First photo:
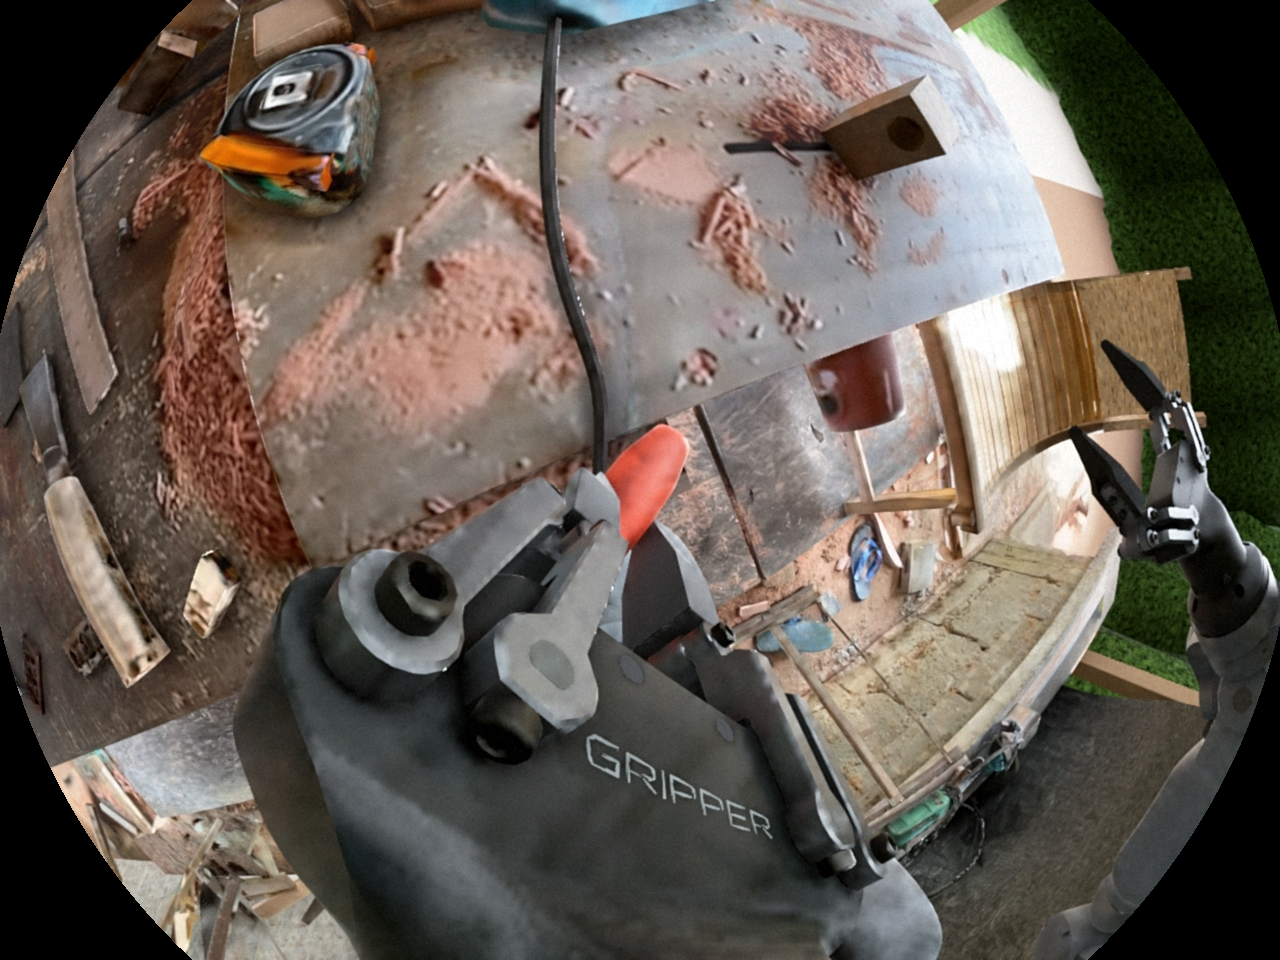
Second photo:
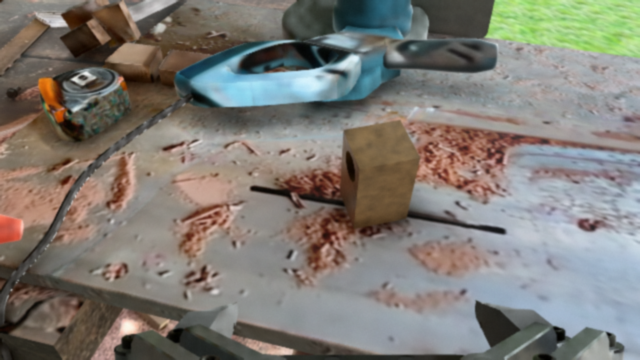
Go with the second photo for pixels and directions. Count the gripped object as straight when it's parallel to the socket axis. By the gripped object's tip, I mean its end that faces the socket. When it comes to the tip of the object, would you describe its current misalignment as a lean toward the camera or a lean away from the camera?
Away
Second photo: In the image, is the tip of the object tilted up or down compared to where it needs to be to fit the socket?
down
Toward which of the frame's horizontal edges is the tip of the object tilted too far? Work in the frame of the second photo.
Toward the bottom edge
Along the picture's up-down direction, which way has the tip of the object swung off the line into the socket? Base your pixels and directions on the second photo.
Downward
